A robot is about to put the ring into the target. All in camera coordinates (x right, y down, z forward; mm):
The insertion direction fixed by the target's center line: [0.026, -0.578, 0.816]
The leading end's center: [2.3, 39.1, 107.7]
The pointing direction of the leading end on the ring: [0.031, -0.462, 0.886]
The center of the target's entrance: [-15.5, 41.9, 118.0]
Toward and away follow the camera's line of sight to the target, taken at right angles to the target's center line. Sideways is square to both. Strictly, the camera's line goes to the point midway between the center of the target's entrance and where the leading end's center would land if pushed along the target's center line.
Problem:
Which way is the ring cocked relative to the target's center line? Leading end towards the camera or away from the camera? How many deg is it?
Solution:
Away, 8 degrees

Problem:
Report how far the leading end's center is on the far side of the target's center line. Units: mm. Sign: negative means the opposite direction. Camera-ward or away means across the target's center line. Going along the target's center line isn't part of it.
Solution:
-9.7

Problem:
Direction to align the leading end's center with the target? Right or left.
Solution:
Left

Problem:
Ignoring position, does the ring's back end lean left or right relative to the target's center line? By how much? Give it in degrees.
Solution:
Left, 1 degree
